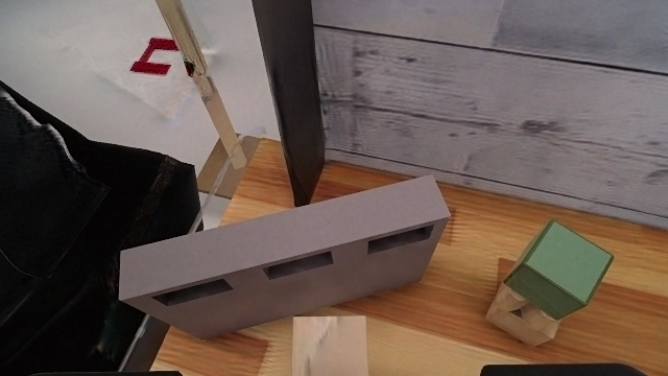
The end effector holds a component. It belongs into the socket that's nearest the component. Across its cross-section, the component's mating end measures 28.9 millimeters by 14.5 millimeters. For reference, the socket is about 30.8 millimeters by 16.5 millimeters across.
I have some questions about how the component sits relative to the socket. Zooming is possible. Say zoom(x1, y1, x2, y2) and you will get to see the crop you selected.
zoom(230, 156, 450, 376)
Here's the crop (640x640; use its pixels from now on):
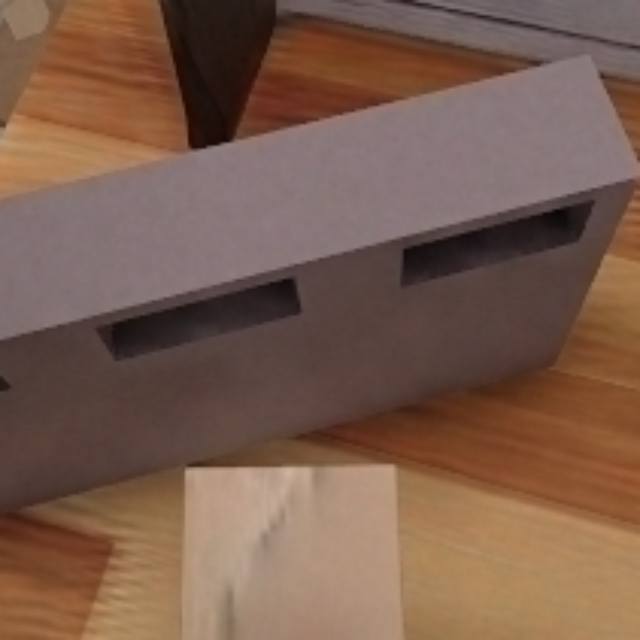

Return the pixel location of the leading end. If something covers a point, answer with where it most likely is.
[291, 472]

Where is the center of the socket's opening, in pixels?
[202, 320]

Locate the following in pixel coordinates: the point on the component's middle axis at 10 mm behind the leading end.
[292, 548]

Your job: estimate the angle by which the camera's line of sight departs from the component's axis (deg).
82 degrees

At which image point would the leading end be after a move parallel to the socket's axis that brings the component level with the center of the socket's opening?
[250, 300]

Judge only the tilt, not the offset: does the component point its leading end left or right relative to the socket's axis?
right

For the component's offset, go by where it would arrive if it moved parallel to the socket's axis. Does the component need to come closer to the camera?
No.

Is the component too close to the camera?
Yes.

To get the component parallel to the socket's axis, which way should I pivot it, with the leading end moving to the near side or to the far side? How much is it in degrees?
far side, 5 degrees
